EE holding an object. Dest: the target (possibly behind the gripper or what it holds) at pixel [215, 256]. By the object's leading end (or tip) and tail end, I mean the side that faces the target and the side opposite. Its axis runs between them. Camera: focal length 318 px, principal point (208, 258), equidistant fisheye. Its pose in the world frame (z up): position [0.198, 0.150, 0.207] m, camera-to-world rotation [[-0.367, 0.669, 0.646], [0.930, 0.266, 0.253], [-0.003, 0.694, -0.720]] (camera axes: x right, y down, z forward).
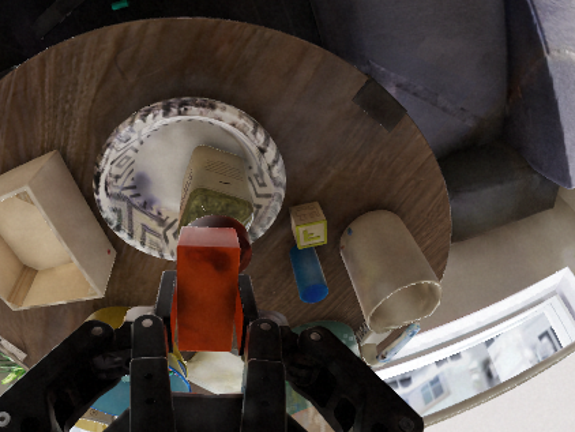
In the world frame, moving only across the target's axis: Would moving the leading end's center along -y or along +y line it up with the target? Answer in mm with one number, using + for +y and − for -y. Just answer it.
+5.1

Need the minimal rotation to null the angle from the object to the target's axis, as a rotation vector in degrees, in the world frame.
[-7, 19, 0]

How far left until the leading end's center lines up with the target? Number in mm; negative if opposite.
-5.5

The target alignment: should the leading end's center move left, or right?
Right

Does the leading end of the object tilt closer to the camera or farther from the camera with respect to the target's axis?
Farther

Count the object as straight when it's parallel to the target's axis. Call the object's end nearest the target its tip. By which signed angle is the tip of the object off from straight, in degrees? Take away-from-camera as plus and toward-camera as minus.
+20.3°

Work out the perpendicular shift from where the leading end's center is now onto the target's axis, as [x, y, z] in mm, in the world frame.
[-2.1, 5.1, 0.0]

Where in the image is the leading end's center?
(206, 277)

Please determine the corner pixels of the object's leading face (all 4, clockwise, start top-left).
(181, 226), (235, 227), (228, 321), (181, 320)

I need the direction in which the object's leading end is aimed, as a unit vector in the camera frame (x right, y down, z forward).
[0.00, -0.40, 0.92]

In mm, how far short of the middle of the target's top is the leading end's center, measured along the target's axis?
16.9 mm

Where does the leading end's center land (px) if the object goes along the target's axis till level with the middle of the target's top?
(206, 256)

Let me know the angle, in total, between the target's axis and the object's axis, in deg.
20.3°
